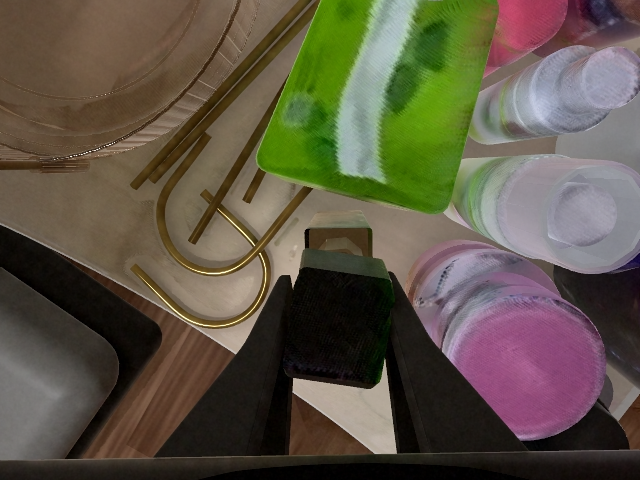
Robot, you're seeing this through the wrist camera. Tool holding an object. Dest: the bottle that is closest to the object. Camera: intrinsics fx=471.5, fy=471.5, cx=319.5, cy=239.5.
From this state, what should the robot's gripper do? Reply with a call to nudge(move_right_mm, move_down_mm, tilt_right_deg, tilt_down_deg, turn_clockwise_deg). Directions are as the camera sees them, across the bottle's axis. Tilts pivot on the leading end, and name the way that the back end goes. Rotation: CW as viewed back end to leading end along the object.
nudge(0.2, 0.3, -1, 1, 0)

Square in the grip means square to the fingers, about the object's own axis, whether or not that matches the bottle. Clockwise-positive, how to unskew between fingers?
-11°

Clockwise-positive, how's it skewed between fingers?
+11°

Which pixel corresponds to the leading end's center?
[336, 298]

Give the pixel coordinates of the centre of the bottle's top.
[338, 275]

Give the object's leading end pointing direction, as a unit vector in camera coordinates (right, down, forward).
[0.03, -0.15, 0.99]

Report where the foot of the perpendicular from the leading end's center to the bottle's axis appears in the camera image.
[337, 299]

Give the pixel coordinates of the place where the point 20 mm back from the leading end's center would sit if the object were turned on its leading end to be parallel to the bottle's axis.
[336, 317]

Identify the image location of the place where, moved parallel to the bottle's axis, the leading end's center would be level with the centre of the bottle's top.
[337, 275]
